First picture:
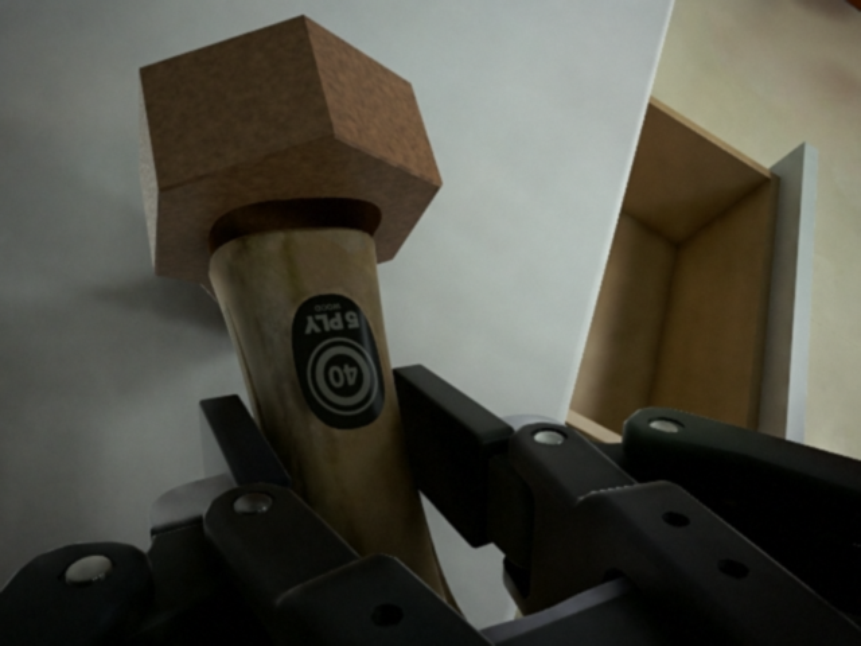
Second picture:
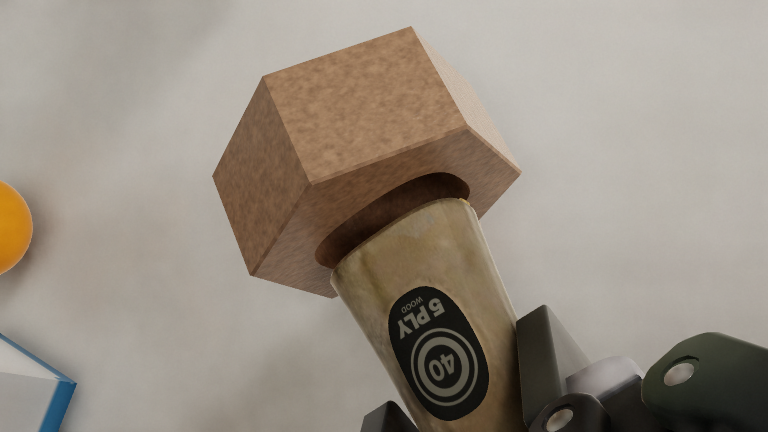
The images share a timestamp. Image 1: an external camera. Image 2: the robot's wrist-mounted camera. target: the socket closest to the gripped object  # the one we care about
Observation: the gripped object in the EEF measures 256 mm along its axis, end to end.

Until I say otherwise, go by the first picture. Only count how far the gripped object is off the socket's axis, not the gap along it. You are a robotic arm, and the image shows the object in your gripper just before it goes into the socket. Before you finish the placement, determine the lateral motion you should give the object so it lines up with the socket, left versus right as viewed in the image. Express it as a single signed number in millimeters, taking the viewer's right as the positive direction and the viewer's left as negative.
+1.8 mm

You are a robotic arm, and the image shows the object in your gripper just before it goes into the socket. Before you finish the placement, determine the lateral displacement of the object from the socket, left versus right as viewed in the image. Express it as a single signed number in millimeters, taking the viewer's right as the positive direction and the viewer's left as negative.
-1.8 mm

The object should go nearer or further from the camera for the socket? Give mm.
Nearer, 2.5 mm.
